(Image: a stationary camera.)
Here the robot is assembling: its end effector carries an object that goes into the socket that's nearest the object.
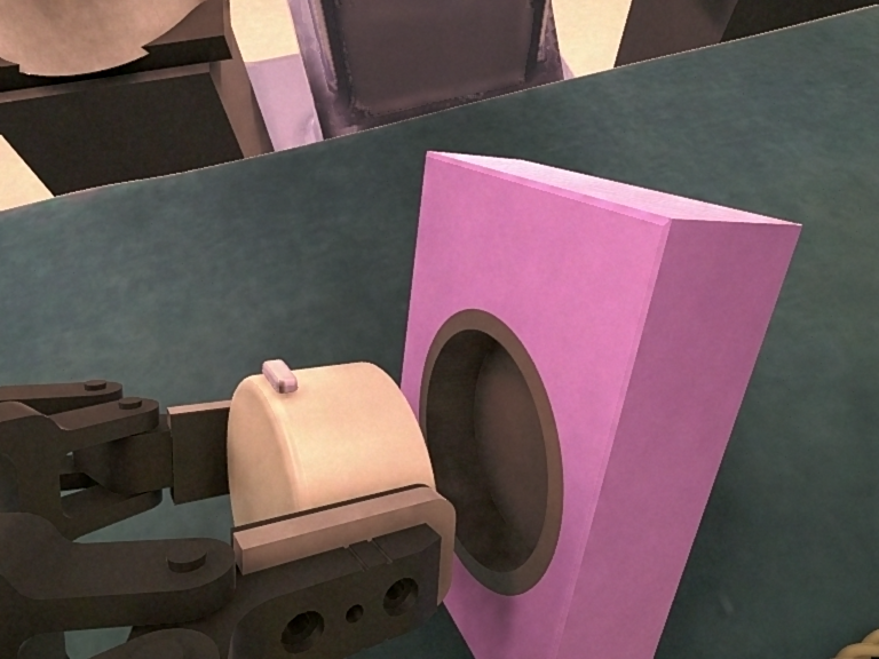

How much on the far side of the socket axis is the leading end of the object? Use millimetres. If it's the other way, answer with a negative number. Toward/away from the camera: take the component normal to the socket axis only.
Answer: 1.7

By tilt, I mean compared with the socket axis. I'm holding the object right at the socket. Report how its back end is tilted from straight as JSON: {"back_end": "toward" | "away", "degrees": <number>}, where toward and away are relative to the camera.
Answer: {"back_end": "toward", "degrees": 6}

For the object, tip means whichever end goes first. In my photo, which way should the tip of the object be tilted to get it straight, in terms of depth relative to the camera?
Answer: Toward the camera

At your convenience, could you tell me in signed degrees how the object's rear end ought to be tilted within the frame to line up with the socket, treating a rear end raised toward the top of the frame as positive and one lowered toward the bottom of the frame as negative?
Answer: +4°

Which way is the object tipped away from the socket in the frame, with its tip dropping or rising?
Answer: rising
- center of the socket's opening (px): (475,447)
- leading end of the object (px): (375,479)
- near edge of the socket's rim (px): (543,434)
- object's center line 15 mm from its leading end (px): (312,495)
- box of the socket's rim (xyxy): [425, 329, 548, 572]
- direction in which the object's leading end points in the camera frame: [0.84, -0.08, 0.54]
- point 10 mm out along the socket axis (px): (439,452)
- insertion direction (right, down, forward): [0.90, -0.05, 0.44]
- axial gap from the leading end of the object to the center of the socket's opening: 26.2 mm
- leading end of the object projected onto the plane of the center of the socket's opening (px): (475,462)
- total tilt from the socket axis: 7°
